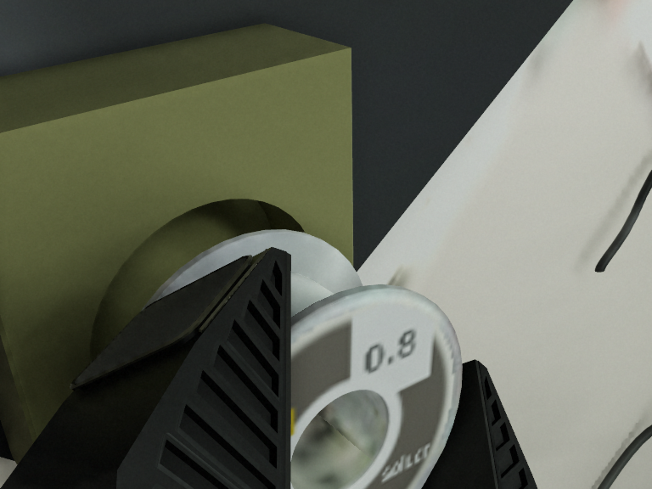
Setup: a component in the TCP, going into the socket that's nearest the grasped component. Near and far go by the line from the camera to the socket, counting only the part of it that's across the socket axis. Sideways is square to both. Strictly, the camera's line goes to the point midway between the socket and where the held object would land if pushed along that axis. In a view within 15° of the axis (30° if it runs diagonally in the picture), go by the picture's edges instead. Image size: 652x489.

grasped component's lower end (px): (248, 364)
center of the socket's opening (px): (215, 319)
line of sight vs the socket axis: 43°
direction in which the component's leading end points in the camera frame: [-0.61, -0.33, 0.72]
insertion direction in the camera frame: [-0.63, -0.37, 0.68]
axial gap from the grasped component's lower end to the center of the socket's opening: 22.1 mm
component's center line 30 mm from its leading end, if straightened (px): (347, 450)
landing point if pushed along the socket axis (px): (191, 316)
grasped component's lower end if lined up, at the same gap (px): (272, 367)

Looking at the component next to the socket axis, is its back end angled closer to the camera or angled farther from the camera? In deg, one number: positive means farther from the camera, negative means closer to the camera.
-3

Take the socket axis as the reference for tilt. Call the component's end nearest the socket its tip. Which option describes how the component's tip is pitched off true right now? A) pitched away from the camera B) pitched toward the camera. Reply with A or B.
A

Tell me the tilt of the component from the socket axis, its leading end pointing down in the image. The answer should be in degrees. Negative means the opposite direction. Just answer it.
0

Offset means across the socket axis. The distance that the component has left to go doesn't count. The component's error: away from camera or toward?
Toward the camera.

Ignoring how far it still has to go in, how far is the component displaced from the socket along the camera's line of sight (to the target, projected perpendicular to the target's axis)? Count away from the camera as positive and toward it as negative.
-6.0 mm
